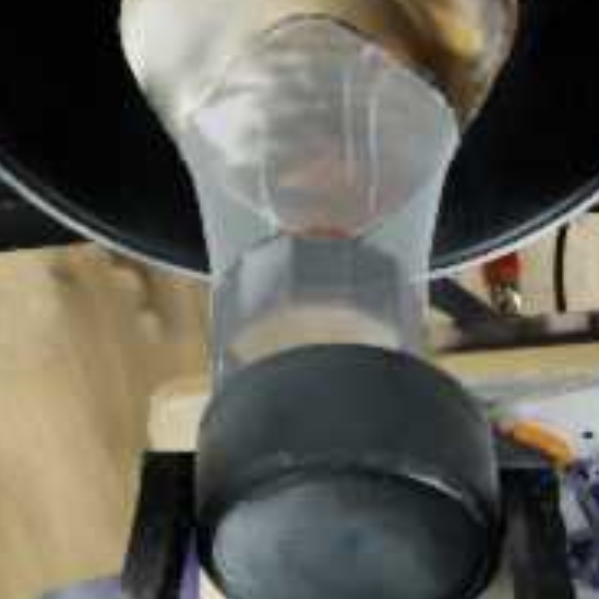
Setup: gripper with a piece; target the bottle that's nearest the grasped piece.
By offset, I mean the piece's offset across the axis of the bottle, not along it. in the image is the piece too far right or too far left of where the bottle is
too far right
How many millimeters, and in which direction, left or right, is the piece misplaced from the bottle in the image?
4 mm, right
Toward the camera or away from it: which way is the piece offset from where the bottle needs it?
Toward
